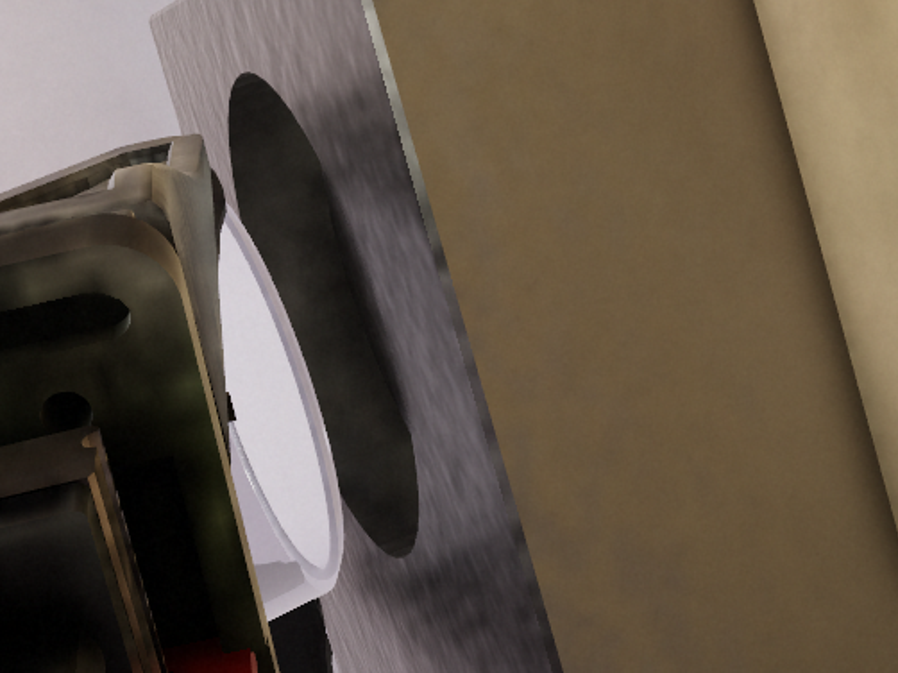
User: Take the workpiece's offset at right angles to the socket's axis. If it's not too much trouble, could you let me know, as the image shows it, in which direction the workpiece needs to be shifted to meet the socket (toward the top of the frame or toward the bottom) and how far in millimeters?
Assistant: Toward the top of the frame, 5 mm

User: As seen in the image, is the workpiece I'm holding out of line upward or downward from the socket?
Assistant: downward

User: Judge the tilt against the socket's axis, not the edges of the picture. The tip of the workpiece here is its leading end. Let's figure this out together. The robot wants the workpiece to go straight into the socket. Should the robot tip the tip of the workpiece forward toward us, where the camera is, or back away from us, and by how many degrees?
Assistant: Forward toward us, 2 degrees.

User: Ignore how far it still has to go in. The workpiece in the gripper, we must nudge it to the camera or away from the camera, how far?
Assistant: To the camera, 21 mm.
